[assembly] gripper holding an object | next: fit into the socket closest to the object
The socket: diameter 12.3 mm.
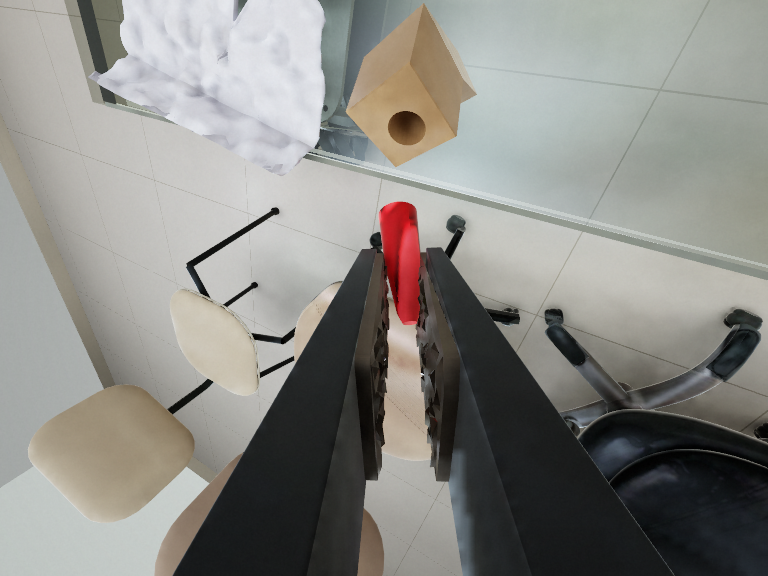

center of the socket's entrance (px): (406, 129)
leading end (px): (397, 214)
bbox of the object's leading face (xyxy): [378, 201, 417, 226]
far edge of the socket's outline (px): (403, 145)
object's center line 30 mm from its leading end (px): (408, 314)
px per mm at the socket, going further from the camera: 2.8
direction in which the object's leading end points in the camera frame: [-0.07, -0.91, 0.40]
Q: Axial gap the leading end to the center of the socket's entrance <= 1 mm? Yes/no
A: no
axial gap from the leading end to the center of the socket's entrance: 32.6 mm
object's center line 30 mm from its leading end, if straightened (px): (378, 313)
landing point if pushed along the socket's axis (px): (413, 133)
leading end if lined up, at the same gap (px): (389, 210)
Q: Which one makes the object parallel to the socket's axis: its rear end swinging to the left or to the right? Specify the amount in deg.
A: left, 14 degrees
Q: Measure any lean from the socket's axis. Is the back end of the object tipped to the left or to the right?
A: right
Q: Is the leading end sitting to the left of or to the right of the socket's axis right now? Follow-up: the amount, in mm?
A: right, 2.5 mm
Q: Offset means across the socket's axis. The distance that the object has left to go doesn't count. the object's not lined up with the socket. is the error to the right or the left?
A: to the right
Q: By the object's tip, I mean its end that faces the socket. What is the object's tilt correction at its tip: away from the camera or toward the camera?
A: The tip needs 3° toward the camera.
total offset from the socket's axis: 2.7 mm
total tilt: 14 degrees
